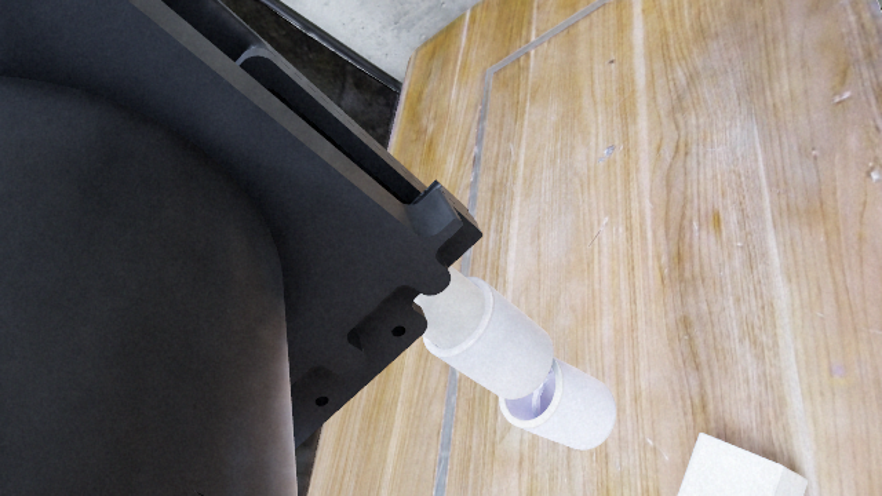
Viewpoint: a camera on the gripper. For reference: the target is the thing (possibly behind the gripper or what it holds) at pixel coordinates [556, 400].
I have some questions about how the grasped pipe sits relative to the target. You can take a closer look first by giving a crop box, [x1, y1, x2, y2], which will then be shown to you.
[380, 240, 630, 490]
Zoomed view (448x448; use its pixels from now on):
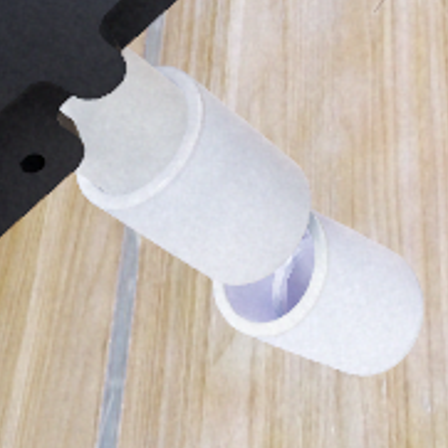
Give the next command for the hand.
Tilt the grasped pipe's tail end 7° down in the image, pivoting on its leading end. Move the grasped pipe 8 mm down in the image and 2 mm closer to the camera. Then guide it straight on.
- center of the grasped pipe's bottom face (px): (250, 217)
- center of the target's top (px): (316, 286)
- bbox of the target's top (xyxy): [271, 234, 363, 341]
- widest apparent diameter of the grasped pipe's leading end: 143 px
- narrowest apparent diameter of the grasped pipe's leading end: 109 px
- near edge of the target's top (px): (358, 307)
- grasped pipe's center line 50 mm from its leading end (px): (115, 119)
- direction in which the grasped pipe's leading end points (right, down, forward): [0.64, 0.52, 0.57]
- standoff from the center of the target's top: 30 mm
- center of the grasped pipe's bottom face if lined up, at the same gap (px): (240, 252)
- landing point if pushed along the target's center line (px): (324, 253)
